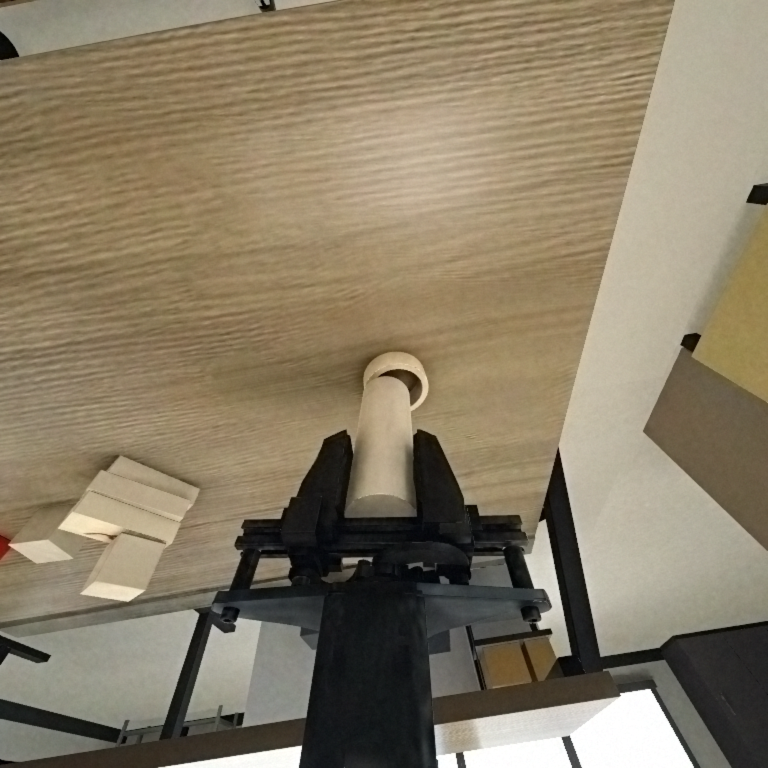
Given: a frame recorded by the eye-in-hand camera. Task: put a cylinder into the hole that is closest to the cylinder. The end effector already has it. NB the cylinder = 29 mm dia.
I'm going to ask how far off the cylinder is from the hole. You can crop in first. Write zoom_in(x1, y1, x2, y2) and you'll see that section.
zoom_in(290, 260, 560, 530)
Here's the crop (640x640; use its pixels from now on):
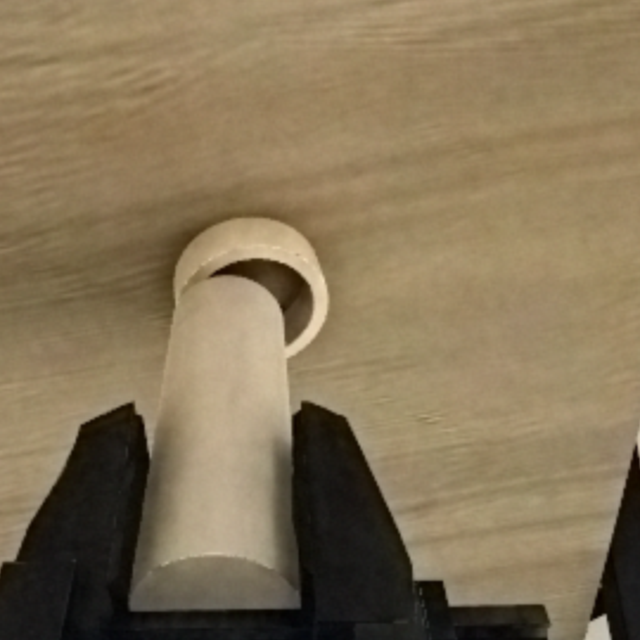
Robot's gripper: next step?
Swing the cylinder's rear end 6° to the right and 7° further from the camera, pivoting on its leading end. Move the cylinder 7.1 mm to the right. Then slide it straight in.
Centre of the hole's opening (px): (252, 310)
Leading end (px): (227, 323)
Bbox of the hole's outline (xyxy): [191, 259, 312, 356]
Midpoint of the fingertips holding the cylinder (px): (219, 442)
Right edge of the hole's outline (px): (313, 300)
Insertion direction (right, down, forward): [-0.09, -0.59, 0.81]
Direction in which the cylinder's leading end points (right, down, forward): [0.03, -0.49, 0.87]
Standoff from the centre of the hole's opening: 3.0 mm
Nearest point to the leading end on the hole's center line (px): (254, 317)
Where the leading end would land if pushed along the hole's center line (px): (226, 316)
